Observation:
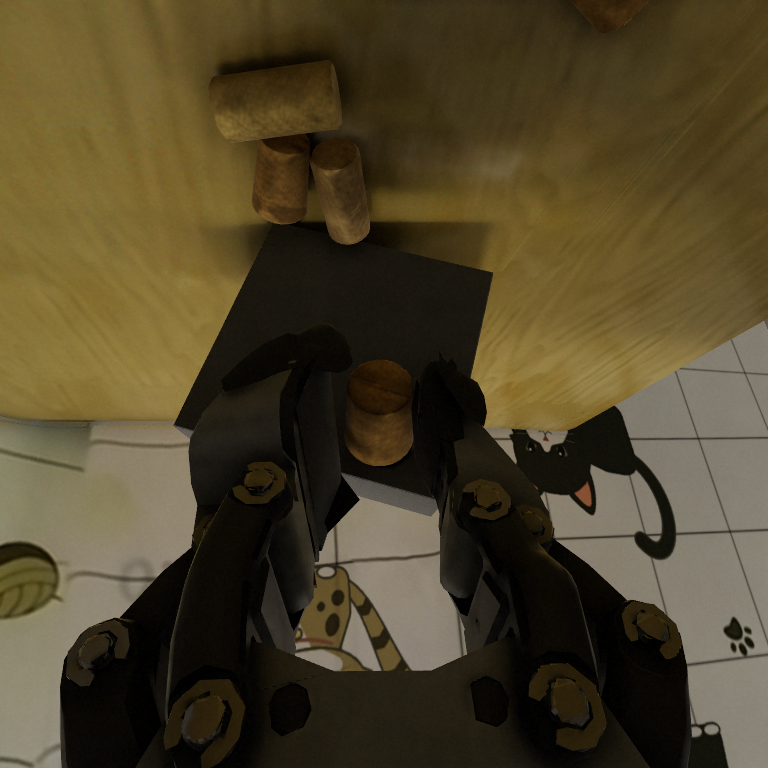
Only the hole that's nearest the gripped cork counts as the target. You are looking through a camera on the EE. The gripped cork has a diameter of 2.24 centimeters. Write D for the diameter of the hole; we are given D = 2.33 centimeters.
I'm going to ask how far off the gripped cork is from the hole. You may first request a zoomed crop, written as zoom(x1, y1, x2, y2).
zoom(290, 340, 500, 550)
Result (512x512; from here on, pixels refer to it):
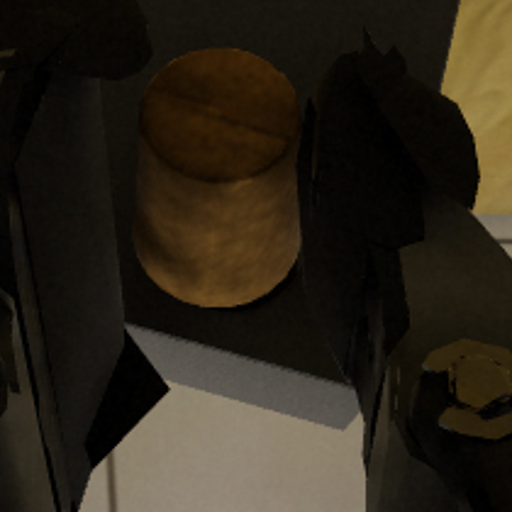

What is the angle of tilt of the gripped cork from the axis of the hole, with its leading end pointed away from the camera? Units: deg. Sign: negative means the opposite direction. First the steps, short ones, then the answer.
If it were straight, the gripped cork would be seen about 17° from end-on
It's seen about 25° from end-on
Its tail end leans 25 - 17 = 8° further from the camera, so its leading end points nearer to the camera
=> -8

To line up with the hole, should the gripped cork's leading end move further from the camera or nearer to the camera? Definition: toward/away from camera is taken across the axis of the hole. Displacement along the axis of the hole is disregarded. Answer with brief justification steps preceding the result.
Leading end at (217, 229), hole at (230, 236)
Gap along the axis ≈ 22.0 mm
Pushed straight in, it lands at (215, 273)
Its miss has a component of 37.2 px nearer to the camera
Scale that way ≈ 6.34 px/mm
Offset = 37.2 / 6.34 = 5.9 mm
=> Further

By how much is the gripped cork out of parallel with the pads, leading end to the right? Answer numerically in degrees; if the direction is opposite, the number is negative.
-1

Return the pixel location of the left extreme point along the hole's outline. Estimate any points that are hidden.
(153, 232)

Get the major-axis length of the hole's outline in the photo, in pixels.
153 px

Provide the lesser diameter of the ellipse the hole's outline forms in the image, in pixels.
146 px

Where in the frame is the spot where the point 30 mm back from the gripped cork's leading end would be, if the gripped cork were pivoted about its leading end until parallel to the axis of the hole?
(219, 146)
